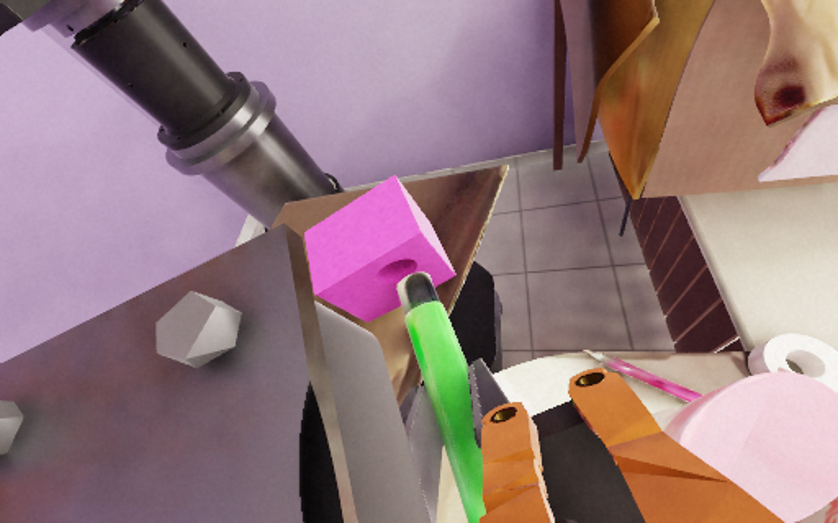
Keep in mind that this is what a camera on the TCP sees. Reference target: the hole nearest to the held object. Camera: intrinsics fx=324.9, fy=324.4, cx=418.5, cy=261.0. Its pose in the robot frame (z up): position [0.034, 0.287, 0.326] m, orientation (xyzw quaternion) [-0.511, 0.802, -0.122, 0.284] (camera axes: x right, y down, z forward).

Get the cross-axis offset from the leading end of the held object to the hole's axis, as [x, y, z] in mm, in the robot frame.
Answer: [0.0, 6.4, 1.5]
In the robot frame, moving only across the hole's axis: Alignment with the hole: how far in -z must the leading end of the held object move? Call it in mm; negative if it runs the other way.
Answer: -1.5
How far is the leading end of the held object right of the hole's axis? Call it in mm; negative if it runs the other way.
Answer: 6.6
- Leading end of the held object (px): [412, 279]
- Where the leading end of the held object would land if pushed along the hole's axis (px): [407, 268]
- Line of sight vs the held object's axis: 56 degrees
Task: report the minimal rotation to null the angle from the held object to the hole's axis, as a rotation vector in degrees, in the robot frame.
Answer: [0, -1, 1]
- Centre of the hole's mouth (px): [396, 272]
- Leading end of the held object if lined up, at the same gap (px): [400, 284]
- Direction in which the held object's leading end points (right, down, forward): [-0.29, -0.75, 0.59]
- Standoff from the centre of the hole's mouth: 8.3 mm
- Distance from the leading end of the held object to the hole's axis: 6.6 mm
